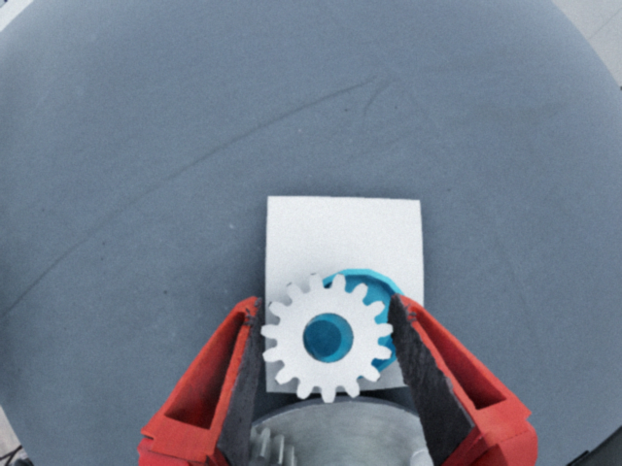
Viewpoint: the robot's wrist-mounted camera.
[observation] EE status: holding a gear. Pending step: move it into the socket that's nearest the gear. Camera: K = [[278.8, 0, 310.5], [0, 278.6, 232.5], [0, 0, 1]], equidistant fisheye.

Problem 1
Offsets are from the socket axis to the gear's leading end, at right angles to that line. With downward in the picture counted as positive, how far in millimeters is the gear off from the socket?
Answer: +3.3 mm

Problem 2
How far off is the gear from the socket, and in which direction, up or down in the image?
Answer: 3.3 mm down

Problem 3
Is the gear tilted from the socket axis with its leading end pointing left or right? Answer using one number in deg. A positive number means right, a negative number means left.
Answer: 0.4

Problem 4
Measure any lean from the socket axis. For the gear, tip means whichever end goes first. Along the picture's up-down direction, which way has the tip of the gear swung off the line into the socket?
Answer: Downward

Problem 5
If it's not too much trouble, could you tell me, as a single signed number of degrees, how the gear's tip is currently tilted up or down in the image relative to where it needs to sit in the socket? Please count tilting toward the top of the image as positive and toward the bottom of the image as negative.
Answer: -13.6°

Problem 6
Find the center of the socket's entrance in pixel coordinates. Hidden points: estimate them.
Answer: [357, 325]

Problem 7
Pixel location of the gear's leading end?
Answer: [322, 338]

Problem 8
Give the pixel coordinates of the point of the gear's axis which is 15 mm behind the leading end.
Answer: [325, 338]

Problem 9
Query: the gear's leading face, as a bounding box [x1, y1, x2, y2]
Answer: [268, 287, 374, 390]

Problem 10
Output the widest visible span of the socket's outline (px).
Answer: 102

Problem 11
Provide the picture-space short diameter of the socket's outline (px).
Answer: 97

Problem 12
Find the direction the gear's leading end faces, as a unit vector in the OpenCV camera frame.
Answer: [-0.03, 0.38, 0.92]

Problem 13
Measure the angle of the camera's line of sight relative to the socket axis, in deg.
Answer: 15.6

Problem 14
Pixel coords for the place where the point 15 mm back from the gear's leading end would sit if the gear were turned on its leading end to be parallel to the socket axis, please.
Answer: [325, 348]

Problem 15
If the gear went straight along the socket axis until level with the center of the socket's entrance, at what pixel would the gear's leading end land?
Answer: [320, 333]
